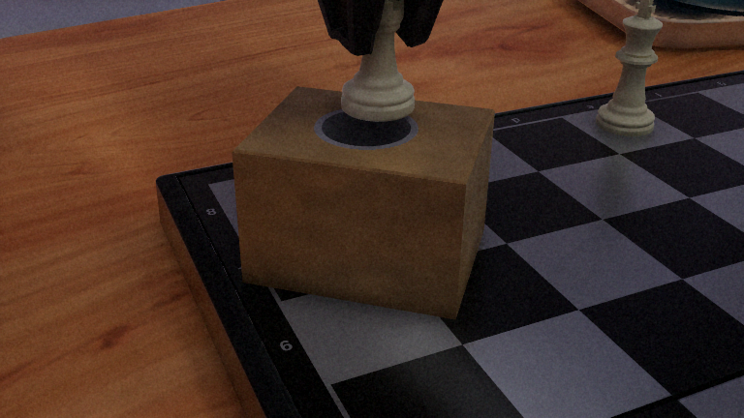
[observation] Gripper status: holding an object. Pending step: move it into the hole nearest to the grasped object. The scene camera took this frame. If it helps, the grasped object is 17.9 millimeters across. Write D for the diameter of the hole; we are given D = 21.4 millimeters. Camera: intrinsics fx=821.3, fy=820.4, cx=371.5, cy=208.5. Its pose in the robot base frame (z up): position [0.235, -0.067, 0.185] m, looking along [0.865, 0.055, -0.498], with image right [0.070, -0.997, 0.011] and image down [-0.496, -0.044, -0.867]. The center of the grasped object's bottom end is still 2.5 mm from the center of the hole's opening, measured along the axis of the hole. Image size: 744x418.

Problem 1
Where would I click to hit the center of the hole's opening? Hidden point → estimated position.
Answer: [366, 127]
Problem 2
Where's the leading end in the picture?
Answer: [377, 107]
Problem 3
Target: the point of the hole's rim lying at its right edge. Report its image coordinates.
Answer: [411, 127]
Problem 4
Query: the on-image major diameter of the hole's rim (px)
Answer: 89 px
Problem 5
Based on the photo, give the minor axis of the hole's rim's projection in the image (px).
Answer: 37 px
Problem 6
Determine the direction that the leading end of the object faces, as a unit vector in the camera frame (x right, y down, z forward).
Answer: [-0.02, 0.87, 0.49]
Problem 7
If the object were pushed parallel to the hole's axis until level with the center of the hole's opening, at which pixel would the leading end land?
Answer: [377, 117]
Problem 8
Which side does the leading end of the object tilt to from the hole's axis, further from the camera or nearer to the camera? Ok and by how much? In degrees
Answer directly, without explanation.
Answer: nearer, 0.4°
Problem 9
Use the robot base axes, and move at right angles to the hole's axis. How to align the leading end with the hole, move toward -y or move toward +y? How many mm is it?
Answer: +y, 2.3 mm
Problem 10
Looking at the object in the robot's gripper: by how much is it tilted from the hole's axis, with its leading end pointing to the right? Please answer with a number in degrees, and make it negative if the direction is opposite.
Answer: -0.3
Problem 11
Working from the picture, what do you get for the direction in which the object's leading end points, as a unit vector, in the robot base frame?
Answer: [-0.01, 0.01, -1.00]
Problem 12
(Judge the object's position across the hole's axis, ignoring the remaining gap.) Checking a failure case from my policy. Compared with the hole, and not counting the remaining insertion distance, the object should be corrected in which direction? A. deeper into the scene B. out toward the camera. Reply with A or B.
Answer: B
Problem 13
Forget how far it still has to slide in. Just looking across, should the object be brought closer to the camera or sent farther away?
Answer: closer
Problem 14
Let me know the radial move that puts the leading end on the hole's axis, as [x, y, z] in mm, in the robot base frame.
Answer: [-6.3, 2.3, 0.0]
